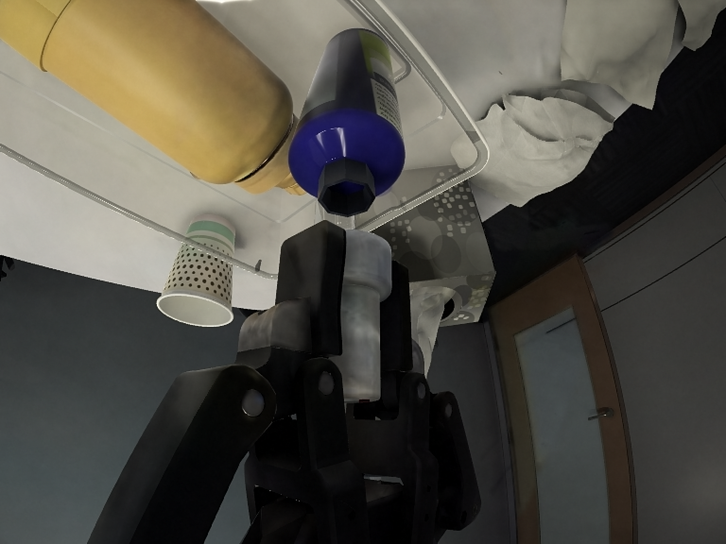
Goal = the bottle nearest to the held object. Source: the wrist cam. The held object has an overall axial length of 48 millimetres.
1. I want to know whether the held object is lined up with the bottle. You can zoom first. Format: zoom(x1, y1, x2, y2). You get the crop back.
zoom(180, 90, 610, 520)
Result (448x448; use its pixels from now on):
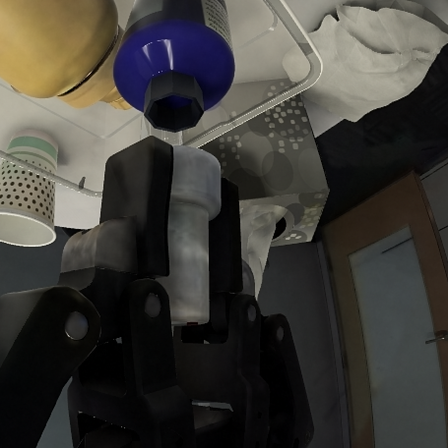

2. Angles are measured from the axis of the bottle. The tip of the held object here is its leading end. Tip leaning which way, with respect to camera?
Toward the camera.

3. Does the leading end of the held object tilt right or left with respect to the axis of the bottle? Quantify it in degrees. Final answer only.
1 degree right

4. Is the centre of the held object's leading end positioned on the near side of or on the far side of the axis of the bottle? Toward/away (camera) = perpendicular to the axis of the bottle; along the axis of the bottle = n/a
near side
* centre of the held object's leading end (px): [176, 169]
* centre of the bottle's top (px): [174, 113]
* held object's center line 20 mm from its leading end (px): [177, 228]
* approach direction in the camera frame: [-0.05, -0.86, 0.50]
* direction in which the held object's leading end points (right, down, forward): [-0.03, -0.90, 0.44]
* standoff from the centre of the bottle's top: 28.6 mm
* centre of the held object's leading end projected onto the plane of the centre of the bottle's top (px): [174, 104]
